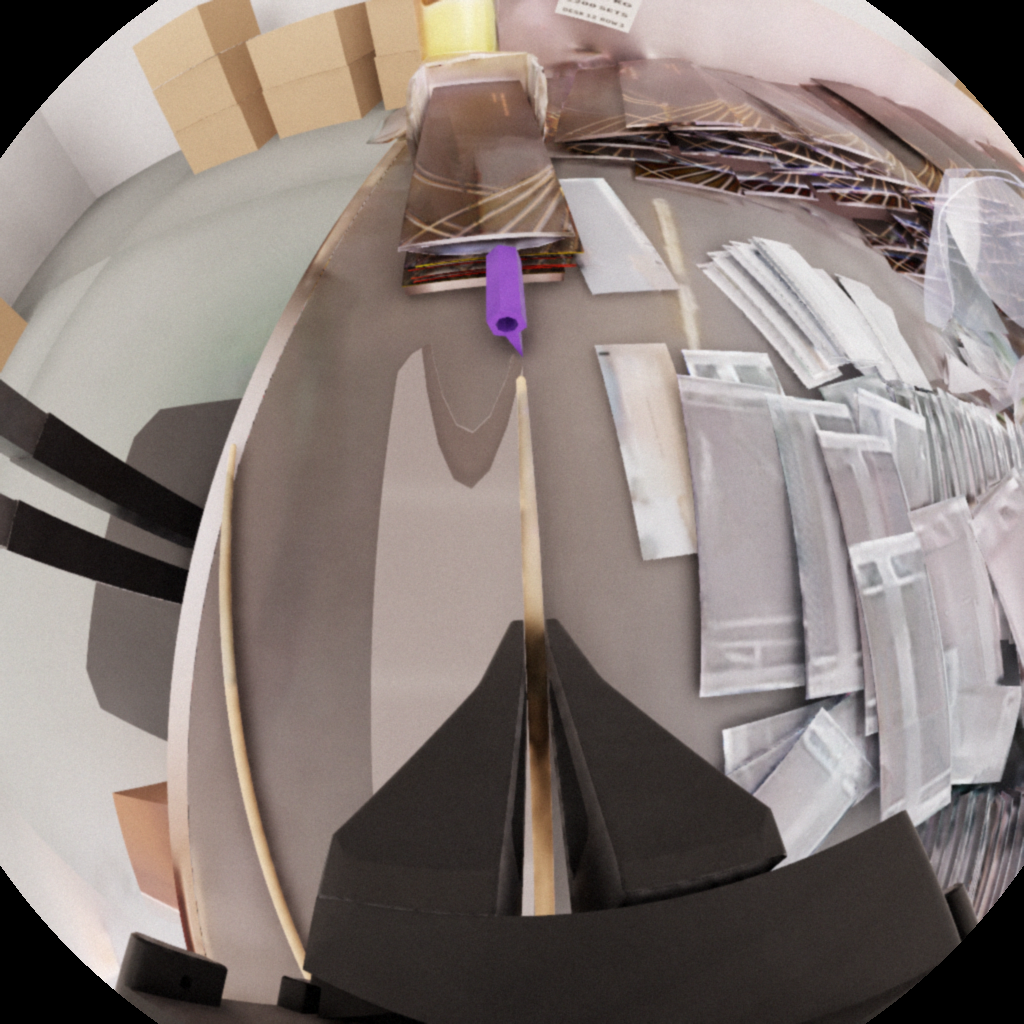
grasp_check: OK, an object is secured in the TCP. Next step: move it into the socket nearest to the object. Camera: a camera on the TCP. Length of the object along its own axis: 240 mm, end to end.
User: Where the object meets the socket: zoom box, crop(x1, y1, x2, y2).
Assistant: crop(380, 270, 580, 470)
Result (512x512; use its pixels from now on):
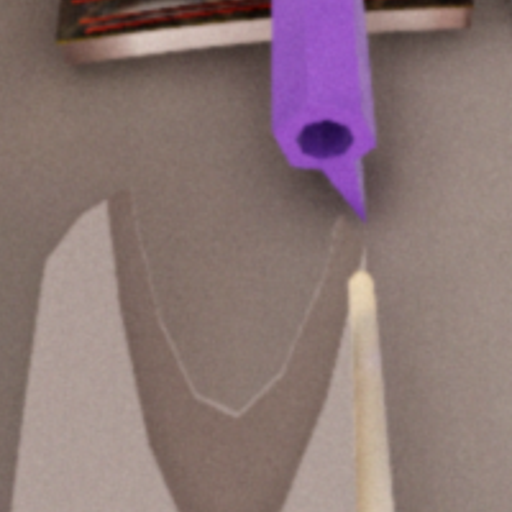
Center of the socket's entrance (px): [325, 139]
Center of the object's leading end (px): [360, 276]
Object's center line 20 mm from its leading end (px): [367, 394]
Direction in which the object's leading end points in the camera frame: [-0.03, -0.91, 0.41]
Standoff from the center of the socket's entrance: 27.9 mm
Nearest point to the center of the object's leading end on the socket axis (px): [332, 285]
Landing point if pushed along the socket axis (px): [350, 130]
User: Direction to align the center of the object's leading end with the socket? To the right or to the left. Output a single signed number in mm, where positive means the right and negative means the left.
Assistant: -3.9
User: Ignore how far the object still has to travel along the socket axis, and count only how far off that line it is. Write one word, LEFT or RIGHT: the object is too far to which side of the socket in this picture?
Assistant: RIGHT
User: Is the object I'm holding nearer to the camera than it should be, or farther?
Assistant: It's nearer than it should be.
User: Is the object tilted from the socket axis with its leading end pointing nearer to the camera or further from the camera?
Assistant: Further
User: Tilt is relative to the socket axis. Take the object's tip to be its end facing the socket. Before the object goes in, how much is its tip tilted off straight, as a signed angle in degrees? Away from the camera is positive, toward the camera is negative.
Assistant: +5.1°
